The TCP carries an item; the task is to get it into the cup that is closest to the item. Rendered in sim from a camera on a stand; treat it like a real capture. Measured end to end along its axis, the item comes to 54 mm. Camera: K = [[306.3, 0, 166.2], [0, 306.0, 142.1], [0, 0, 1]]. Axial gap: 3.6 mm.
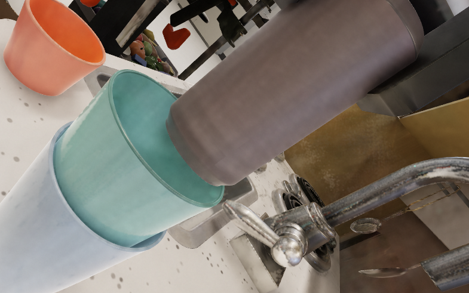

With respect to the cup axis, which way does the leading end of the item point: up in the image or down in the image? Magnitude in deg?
Down, 1 degree
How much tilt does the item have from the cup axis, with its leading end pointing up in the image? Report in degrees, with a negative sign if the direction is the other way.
-1
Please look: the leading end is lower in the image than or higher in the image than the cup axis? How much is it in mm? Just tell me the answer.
Lower, 7.5 mm
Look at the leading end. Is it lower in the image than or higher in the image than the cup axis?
Lower
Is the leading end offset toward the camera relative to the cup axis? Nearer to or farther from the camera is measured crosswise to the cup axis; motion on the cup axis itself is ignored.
Yes
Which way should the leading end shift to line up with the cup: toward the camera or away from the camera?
Away
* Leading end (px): x=194, y=150
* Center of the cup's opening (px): x=172, y=133
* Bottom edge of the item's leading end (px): x=222, y=185
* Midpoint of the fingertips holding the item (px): x=323, y=50
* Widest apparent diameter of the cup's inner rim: 158 px
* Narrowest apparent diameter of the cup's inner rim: 62 px
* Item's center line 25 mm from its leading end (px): x=269, y=92
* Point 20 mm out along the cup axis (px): x=226, y=91
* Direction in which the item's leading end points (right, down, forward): [-0.73, 0.59, 0.35]
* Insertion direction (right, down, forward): [-0.72, 0.56, 0.42]
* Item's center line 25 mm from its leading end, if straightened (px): x=271, y=95
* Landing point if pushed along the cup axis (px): x=184, y=157
